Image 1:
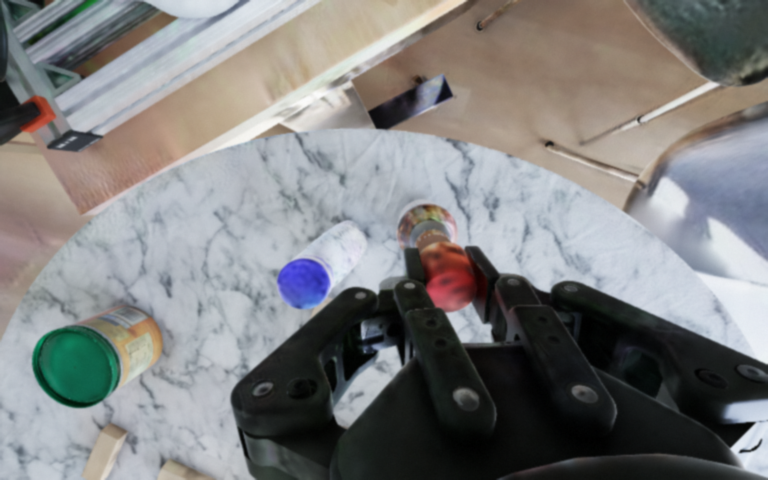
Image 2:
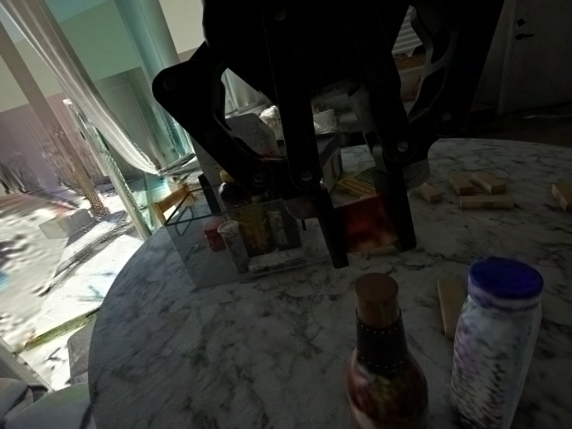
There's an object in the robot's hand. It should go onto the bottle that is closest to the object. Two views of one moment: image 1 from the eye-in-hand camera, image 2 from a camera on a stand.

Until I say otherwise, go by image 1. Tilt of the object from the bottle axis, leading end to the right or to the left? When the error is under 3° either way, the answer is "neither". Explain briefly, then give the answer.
Leading end at (441,263)
20 mm back along its center line: (449,290)
If it were straight, that would be at (445,273)
The difference has a component of 4.8 px to the right
At about 2.33 px/mm, that's 4.8 / 2.33 = 2.1 mm
Its rear end leans asin(2.1 / 20) = 6° that way, so its leading end points to the left
Final answer: Left

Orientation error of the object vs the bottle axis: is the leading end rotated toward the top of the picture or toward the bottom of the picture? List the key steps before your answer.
Leading end at (441,263)
20 mm back along its center line: (449,290)
If it were straight, that would be at (445,273)
The difference has a component of 18.3 px toward the bottom of the picture
At about 2.23 px/mm, that's 18.3 / 2.23 = 8.2 mm
Its rear end leans asin(8.2 / 20) = 24° that way, so its leading end points toward the top of the picture
Final answer: Up

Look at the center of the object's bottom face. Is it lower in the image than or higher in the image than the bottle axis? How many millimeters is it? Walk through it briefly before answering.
Leading end at (441,263), bottle at (435,253)
Gap along the axis ≈ 26.0 mm
Pushed straight on, it lands at (436,253)
Its miss has a component of 0.0 px toward the top of the picture
Scale that way ≈ 1.74 px/mm
Offset = 0.0 / 1.74 = 0.0 mm
Final answer: 0.0 mm
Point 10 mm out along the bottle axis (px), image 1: (437,256)
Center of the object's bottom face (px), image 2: (370,243)
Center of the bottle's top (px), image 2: (375,286)
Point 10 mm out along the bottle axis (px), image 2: (373,270)
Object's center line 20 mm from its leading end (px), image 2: (357,202)
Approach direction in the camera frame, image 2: [0.22, 0.87, 0.43]
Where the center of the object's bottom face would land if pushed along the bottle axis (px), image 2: (374,286)

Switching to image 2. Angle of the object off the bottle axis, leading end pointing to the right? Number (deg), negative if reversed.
11

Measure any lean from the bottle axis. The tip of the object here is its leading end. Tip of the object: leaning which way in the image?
Right

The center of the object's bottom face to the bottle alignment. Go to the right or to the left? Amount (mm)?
Right, 0.5 mm
